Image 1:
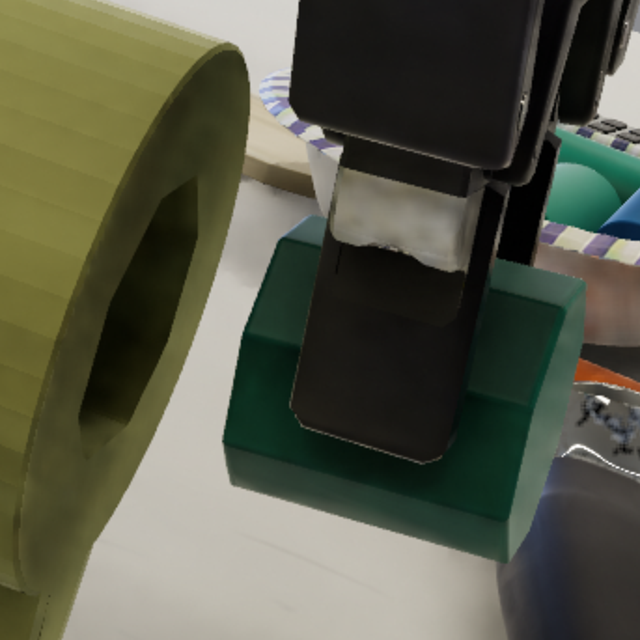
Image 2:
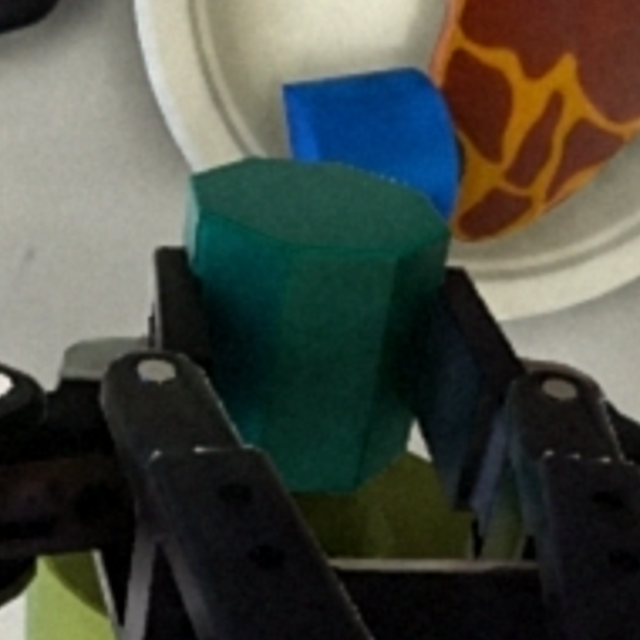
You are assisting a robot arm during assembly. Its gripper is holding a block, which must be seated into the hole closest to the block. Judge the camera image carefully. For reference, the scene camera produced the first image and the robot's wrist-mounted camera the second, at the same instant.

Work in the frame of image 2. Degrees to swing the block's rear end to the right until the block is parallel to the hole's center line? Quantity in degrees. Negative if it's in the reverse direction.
-1.4

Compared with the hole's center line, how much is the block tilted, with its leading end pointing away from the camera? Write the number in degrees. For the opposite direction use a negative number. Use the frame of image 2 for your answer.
5.4

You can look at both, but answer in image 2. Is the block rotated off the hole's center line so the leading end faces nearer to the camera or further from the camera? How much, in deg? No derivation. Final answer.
further, 5.4°

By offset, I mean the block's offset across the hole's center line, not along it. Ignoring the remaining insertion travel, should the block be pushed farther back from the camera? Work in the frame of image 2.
Yes.

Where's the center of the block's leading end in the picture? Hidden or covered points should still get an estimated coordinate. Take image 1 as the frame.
(266,352)

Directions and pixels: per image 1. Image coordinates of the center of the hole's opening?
(140,322)

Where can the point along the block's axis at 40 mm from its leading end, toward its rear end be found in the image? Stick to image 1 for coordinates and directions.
(547,427)

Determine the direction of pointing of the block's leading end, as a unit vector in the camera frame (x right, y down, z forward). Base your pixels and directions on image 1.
[-0.93, -0.24, 0.26]

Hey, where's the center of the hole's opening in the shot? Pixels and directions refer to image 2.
(269,515)

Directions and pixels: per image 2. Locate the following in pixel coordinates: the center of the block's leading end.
(283,427)

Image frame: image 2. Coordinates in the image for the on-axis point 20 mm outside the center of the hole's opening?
(283,412)

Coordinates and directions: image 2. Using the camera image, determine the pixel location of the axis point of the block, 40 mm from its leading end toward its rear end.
(320,198)

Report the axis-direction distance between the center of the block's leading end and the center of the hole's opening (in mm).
18.3 mm

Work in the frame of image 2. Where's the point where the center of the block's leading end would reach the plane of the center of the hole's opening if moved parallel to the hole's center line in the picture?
(270,521)

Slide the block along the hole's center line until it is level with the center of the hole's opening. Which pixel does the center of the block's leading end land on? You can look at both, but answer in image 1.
(145,307)
